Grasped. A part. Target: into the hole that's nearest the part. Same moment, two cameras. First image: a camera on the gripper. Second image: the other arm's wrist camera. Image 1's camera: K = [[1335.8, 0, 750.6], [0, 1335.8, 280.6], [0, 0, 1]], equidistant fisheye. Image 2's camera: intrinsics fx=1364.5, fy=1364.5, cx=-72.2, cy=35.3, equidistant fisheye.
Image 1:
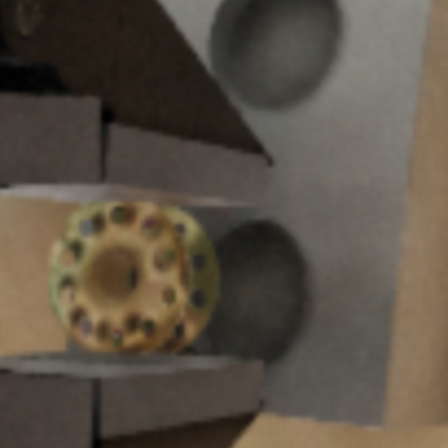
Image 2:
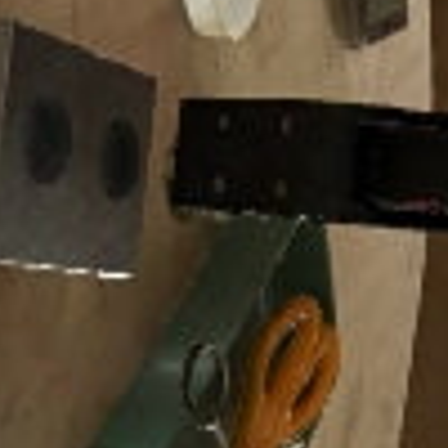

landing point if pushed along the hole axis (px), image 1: (209, 289)
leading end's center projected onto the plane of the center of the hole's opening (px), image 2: (118, 180)
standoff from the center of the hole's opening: 17 mm
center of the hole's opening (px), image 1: (241, 293)
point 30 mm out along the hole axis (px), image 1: (134, 276)
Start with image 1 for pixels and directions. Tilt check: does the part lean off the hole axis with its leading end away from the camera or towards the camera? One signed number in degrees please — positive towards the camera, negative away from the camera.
-9
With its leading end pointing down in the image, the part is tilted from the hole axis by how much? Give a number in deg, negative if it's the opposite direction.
-3
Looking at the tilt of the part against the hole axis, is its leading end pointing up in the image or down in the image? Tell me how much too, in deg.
3° up
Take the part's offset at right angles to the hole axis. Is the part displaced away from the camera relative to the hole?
Yes
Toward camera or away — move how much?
5 mm toward the camera.
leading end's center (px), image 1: (150, 280)
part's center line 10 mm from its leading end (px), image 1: (121, 280)
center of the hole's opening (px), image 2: (120, 159)
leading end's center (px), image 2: (178, 184)
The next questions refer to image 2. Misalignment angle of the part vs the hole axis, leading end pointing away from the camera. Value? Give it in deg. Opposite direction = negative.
-4
